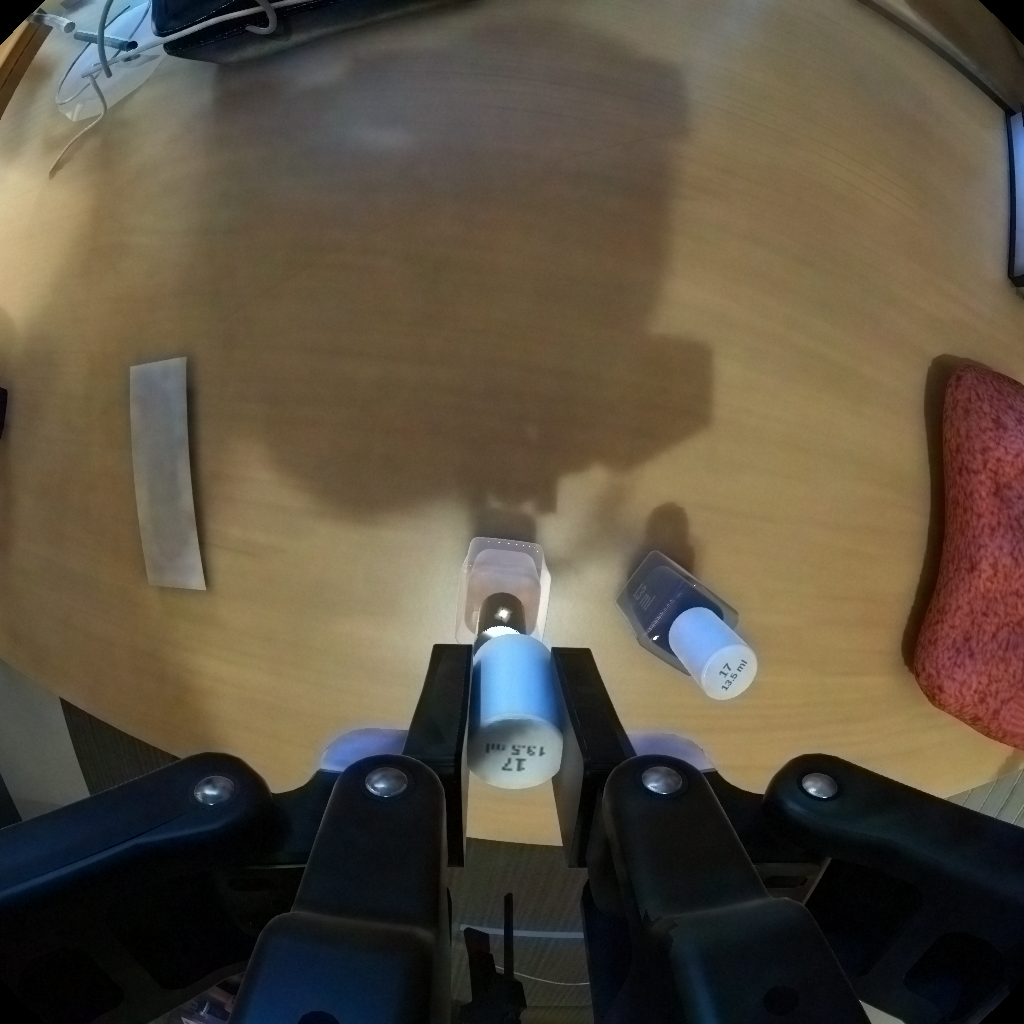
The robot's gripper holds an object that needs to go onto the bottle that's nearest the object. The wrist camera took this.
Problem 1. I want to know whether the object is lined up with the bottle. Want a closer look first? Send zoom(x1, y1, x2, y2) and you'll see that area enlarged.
zoom(450, 570, 660, 780)
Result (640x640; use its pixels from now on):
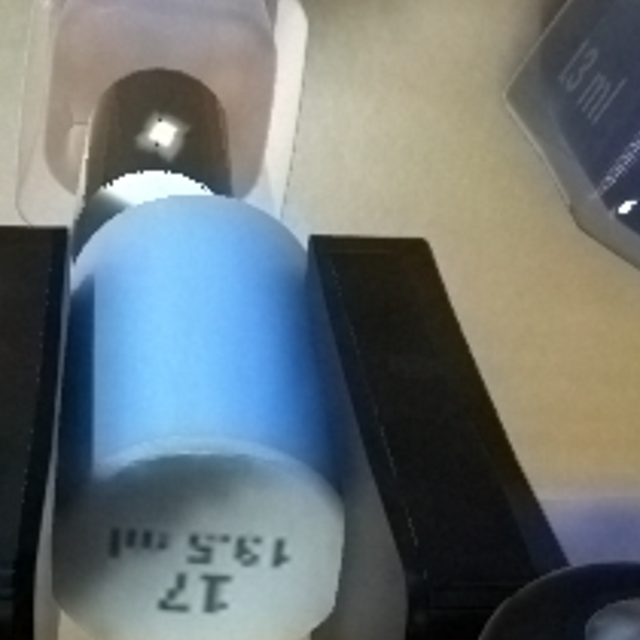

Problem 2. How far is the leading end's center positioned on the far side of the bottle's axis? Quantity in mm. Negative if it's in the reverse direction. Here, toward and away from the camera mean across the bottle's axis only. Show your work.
Leading end at x=193, y=302, bottle at x=154, y=249
Gap along the axis ≈ 13.6 mm
Pushed straight on, it lands at x=191, y=221
Its miss has a component of 28.9 px to the near side
Scale that way ≈ 11.62 px/mm
Offset = 28.9 / 11.62 = 2.5 mm
=> -2.5

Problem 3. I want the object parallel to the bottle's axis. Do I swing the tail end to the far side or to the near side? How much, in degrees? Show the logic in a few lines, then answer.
Leading end at x=193, y=302
20 mm back along its center line: x=197, y=480
If it were straight, that would be at x=196, y=465
The difference has a component of 15.0 px to the far side
At about 14.33 px/mm, that's 15.0 / 14.33 = 1.0 mm
Its tail end leans asin(1.0 / 20) = 3° that way, so its leading end points to the near side
=> Near side, 3 degrees

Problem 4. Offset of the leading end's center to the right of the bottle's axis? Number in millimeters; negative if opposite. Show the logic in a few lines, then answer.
Leading end at x=193, y=302, bottle at x=154, y=249
Gap along the axis ≈ 13.6 mm
Pushed straight on, it lands at x=191, y=221
Its miss has a component of 36.9 px right
Scale that way ≈ 13.01 px/mm
Offset = 36.9 / 13.01 = 2.8 mm
=> 2.8
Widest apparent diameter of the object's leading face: 252 px
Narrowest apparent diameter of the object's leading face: 212 px
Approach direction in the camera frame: [-0.01, -0.15, 0.99]
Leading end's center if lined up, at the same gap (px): x=151, y=333
